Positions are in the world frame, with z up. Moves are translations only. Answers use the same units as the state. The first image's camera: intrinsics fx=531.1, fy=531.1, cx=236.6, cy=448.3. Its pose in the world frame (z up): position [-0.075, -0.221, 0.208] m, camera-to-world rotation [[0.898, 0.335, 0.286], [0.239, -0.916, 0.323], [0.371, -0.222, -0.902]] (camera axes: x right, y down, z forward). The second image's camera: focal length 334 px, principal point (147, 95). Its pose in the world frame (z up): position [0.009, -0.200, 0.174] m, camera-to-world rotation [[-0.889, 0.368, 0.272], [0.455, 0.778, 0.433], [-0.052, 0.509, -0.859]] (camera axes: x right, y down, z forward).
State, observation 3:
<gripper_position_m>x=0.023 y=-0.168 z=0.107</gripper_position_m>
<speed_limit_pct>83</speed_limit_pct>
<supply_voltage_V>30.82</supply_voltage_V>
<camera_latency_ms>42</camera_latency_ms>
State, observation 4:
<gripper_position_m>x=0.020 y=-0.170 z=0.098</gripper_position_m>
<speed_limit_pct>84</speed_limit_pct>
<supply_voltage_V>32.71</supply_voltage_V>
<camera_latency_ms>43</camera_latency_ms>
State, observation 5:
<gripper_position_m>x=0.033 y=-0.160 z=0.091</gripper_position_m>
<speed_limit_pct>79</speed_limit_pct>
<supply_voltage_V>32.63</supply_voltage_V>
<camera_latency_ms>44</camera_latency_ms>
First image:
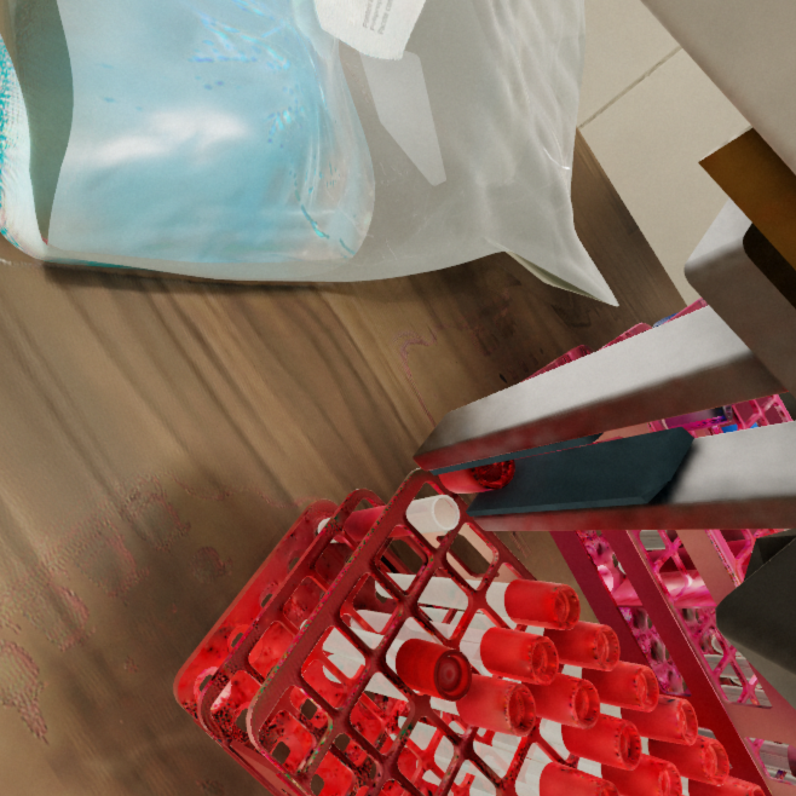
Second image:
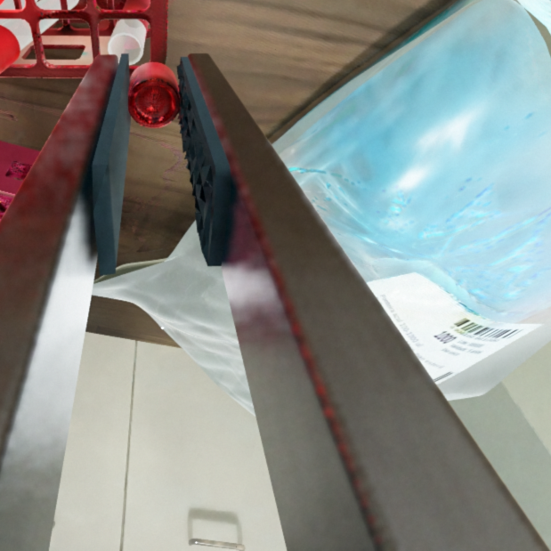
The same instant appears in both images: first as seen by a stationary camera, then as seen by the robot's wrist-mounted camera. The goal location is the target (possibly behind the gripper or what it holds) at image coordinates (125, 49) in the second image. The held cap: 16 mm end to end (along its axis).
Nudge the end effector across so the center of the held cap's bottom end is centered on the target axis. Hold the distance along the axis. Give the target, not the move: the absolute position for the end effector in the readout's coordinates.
x=0.037 y=-0.171 z=0.091
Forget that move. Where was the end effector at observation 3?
x=0.023 y=-0.168 z=0.107
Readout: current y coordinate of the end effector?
-0.160
